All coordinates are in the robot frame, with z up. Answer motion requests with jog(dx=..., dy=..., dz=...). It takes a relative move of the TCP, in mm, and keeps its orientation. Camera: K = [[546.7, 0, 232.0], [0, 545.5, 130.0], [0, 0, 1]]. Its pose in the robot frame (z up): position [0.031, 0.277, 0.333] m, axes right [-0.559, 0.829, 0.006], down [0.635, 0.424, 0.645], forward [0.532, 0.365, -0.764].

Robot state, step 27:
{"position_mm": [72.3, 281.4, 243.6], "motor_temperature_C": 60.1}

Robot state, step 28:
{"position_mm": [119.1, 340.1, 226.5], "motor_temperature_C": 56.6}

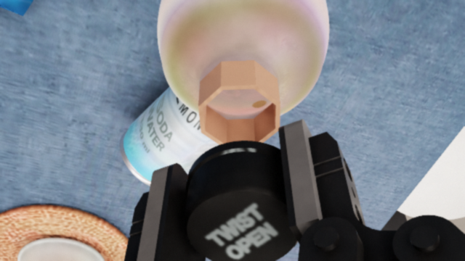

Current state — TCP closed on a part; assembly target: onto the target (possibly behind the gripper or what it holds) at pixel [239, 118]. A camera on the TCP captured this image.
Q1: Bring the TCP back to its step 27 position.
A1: jog(dx=-46.8, dy=-58.7, dz=17.1)
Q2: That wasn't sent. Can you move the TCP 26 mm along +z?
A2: jog(dx=0.0, dy=0.0, dz=26.0)
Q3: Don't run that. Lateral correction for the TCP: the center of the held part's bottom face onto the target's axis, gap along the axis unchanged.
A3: jog(dx=-1.7, dy=-2.5, dz=0.0)
